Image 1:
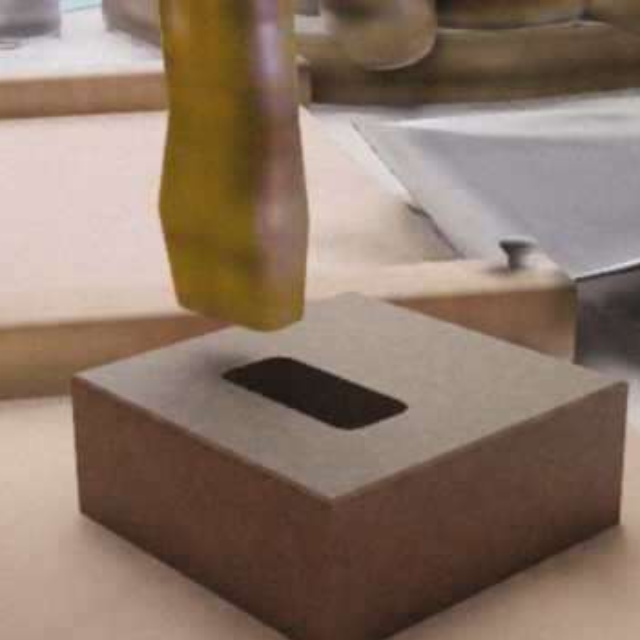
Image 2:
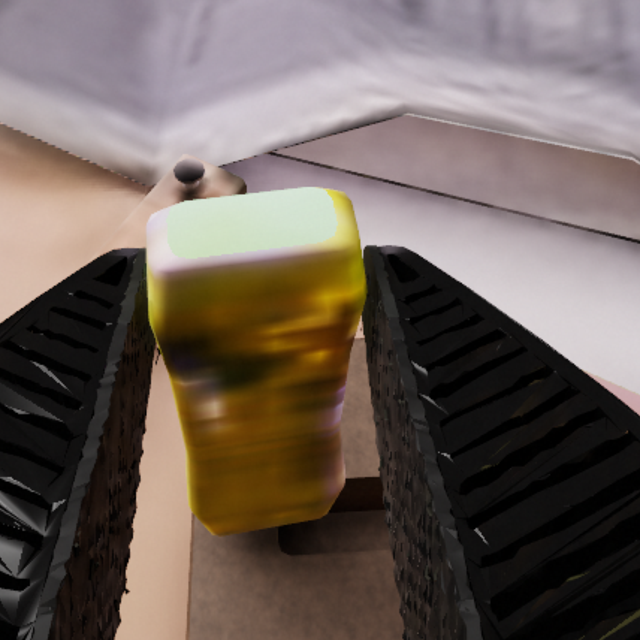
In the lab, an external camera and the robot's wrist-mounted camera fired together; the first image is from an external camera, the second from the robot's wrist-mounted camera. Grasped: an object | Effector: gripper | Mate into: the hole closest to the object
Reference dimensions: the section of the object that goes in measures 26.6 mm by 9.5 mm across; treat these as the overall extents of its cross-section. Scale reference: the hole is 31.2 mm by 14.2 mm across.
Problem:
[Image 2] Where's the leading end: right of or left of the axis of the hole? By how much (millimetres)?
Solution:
17.1 mm left

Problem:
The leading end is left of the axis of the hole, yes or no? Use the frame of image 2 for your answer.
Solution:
yes

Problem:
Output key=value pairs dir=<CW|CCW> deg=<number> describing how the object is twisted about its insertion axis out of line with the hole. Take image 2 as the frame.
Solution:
dir=CCW deg=6.9

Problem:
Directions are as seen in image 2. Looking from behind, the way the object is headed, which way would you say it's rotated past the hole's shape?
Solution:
Counterclockwise.

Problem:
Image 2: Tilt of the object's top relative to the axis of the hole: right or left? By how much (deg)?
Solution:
0.7° right

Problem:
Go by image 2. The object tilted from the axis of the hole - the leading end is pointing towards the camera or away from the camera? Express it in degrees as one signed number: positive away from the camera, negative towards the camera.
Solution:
4.1

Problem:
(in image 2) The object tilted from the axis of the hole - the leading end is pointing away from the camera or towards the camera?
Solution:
away

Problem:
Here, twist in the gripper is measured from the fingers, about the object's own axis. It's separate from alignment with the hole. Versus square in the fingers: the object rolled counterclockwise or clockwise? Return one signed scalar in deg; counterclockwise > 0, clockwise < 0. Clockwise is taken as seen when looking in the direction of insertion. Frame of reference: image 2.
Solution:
7.0
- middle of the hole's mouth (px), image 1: (312, 390)
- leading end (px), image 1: (239, 316)
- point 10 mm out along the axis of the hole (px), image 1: (311, 330)
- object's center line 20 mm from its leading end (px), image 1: (229, 198)
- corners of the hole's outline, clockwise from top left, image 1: (213, 375), (280, 353), (417, 407), (348, 433)
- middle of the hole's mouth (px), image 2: (357, 513)
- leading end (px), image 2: (267, 504)
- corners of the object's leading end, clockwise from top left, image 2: (205, 491), (322, 471), (330, 518), (209, 540)
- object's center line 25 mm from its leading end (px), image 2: (265, 461)
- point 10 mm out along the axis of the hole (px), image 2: (360, 494)
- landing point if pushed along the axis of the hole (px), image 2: (268, 519)
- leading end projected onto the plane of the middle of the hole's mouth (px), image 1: (240, 361)
